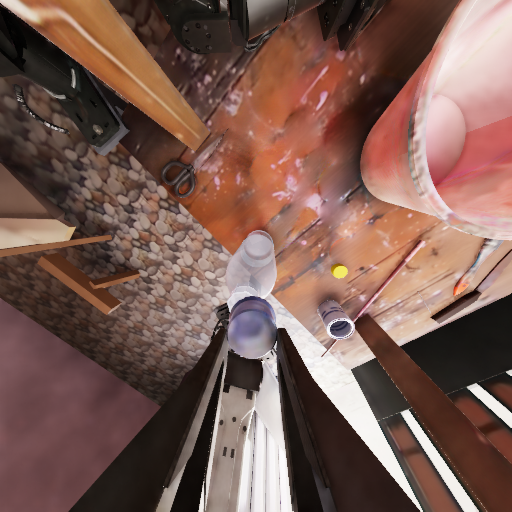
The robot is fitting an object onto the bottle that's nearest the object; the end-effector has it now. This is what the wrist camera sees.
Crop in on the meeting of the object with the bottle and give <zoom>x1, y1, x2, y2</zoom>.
<zoom>200, 280, 300, 380</zoom>
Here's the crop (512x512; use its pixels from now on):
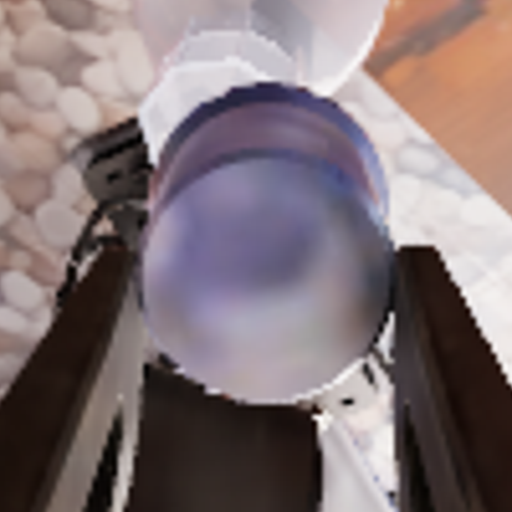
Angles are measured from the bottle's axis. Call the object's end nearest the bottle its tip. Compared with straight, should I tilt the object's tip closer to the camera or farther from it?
Closer to the camera.
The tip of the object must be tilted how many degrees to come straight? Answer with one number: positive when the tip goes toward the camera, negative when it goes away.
+16°
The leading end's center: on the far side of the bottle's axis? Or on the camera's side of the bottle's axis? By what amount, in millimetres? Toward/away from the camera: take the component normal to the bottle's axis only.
Camera's side, 3 mm
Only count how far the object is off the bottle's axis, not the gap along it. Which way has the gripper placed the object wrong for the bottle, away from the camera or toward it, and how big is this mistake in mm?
Toward the camera, 3 mm.
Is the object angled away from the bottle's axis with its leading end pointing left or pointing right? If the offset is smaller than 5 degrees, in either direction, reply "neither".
neither
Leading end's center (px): x=268, y=198
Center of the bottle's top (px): x=222, y=130
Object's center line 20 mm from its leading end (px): x=266, y=281
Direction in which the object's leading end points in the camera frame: [-0.01, -0.04, 1.00]
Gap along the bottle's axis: 16 mm
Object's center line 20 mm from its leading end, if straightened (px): x=251, y=322
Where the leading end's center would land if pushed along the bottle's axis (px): x=279, y=126
